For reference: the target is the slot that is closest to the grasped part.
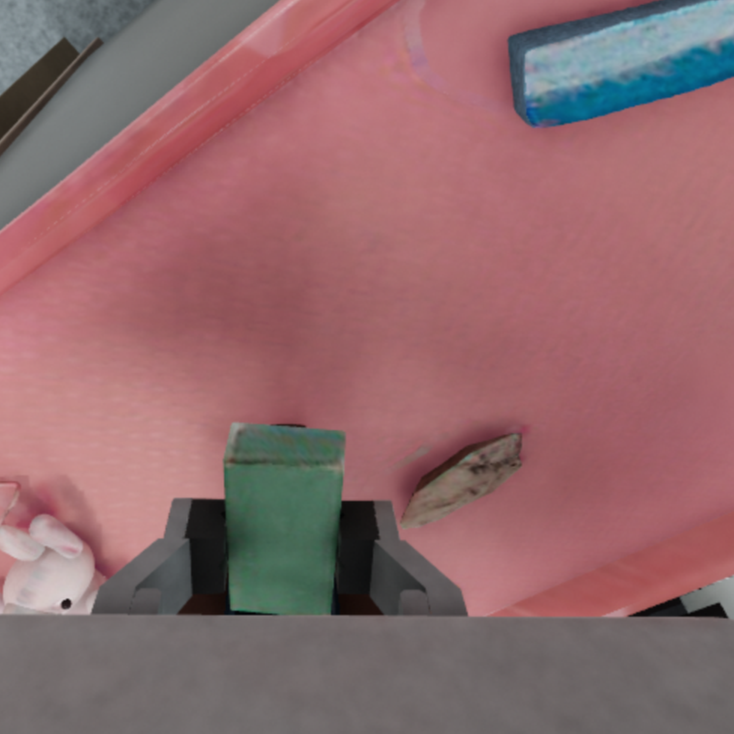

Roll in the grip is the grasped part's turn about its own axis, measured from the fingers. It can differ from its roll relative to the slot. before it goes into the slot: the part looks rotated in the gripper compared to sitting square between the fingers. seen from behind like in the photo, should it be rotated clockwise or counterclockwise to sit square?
counterclockwise
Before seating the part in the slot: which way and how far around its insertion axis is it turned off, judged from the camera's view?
clockwise 5°
